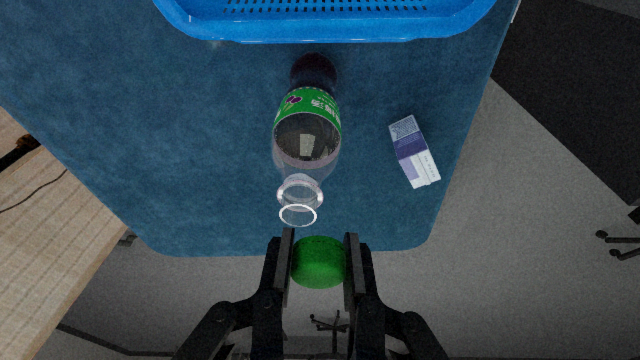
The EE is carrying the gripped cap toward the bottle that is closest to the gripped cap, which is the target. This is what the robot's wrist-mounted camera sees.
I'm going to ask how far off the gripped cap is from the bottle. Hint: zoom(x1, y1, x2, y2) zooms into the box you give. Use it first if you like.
zoom(250, 160, 380, 290)
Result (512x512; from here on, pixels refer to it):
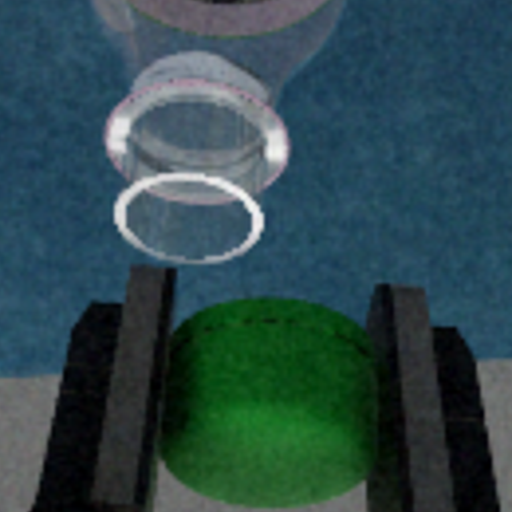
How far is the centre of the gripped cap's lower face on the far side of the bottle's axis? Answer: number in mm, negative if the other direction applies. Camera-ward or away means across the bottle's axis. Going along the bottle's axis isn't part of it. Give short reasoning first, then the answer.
Leading end at (271, 355), bottle at (188, 221)
Gap along the axis ≈ 25.8 mm
Pushed straight on, it lands at (276, 215)
Its miss has a component of 11.7 px nearer to the camera
Scale that way ≈ 3.67 px/mm
Offset = 11.7 / 3.67 = 3.2 mm
Answer: -3.2
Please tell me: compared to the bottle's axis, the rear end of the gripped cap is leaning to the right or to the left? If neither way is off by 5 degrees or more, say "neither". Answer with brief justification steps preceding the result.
Leading end at (271, 355)
10 mm back along its center line: (269, 419)
If it were straight, that would be at (268, 419)
The difference has a component of 0.4 px to the right
At about 7.11 px/mm, that's 0.4 / 7.11 = 0.1 mm
Its rear end leans asin(0.1 / 10) = 1° that way, so its leading end points to the left
Answer: neither
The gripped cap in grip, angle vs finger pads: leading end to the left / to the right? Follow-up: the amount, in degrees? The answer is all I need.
0 degrees
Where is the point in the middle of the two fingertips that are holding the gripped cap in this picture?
(271, 345)
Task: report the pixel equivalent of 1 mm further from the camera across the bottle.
3.6
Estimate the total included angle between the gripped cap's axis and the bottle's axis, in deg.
1 degree
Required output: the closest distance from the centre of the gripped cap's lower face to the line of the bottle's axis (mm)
14.9 mm
